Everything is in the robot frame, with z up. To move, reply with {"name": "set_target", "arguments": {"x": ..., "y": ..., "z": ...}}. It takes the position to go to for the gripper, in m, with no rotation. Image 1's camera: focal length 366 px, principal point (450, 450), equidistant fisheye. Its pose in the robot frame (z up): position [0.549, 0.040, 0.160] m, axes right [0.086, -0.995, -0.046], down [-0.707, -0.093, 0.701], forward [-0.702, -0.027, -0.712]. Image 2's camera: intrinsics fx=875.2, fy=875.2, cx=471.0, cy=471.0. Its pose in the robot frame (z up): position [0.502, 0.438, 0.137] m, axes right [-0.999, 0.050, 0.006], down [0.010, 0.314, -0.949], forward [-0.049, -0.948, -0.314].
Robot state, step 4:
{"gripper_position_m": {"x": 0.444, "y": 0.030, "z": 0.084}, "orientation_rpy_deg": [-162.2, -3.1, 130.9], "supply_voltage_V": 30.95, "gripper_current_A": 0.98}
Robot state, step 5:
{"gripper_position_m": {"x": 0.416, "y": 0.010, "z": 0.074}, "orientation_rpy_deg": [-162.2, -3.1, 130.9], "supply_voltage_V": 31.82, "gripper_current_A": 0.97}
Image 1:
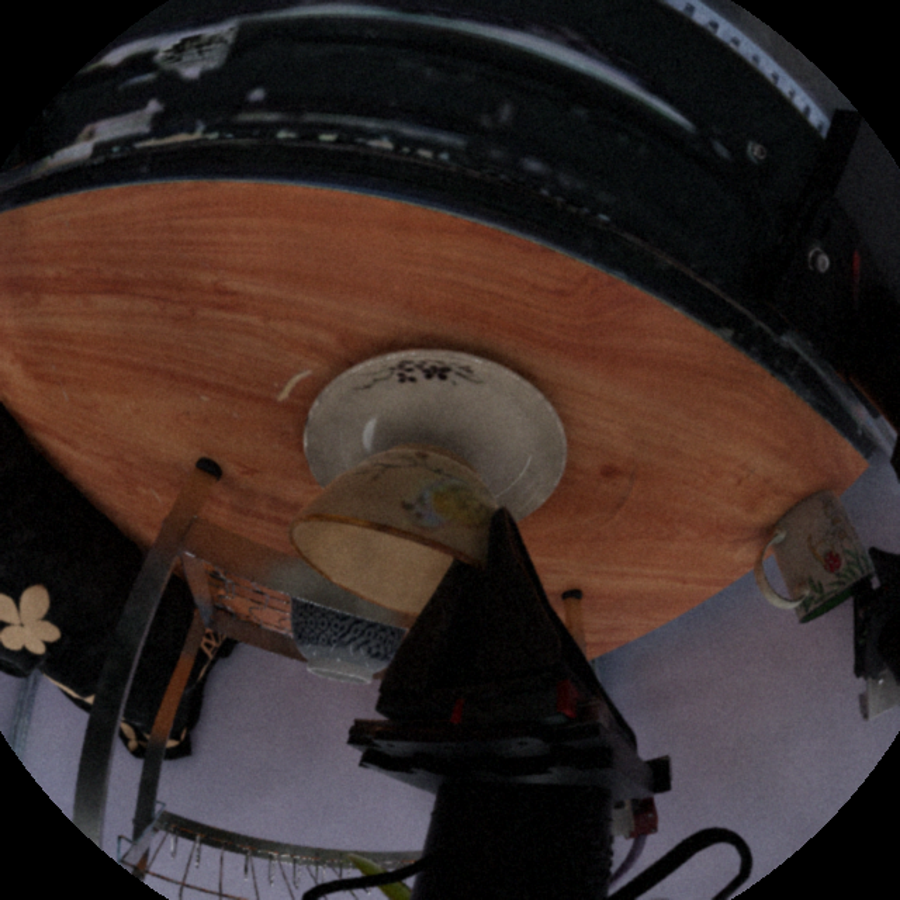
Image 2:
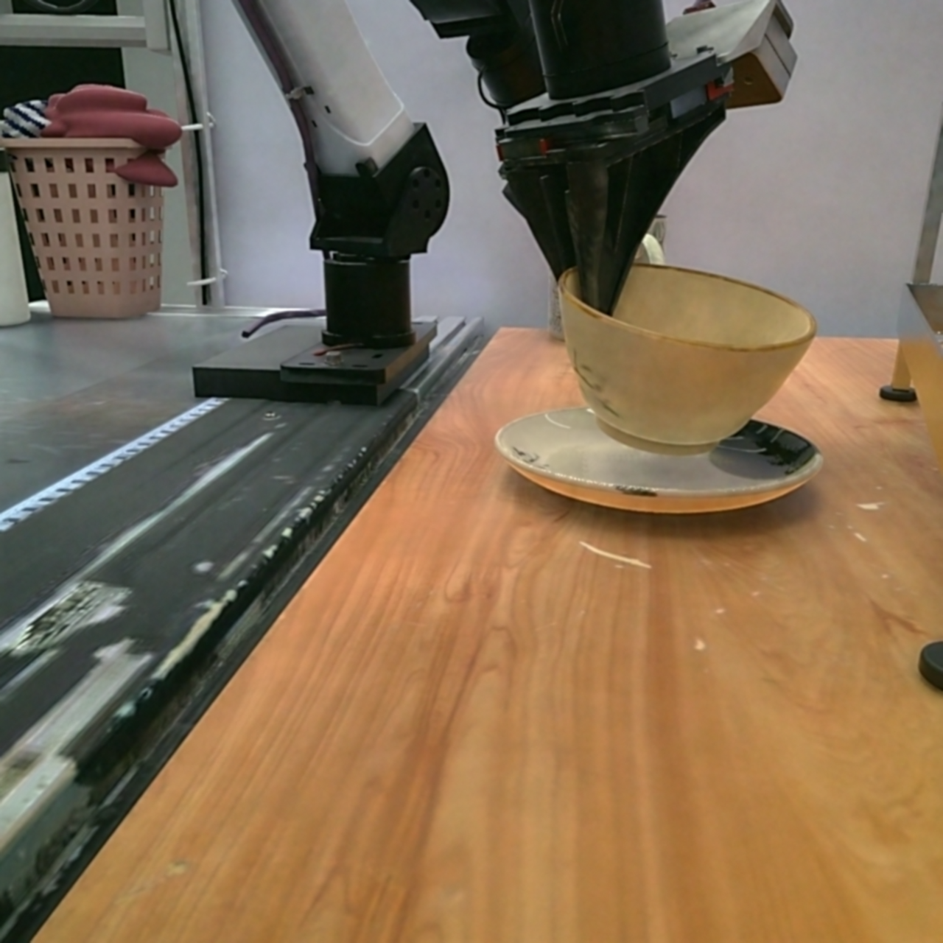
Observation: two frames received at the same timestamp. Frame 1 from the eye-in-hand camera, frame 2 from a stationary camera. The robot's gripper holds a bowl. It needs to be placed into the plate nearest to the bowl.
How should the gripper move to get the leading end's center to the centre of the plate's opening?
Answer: {"name": "set_target", "arguments": {"x": 0.416, "y": 0.008, "z": 0.066}}
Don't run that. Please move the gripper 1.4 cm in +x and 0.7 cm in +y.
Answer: {"name": "set_target", "arguments": {"x": 0.430, "y": 0.017, "z": 0.074}}
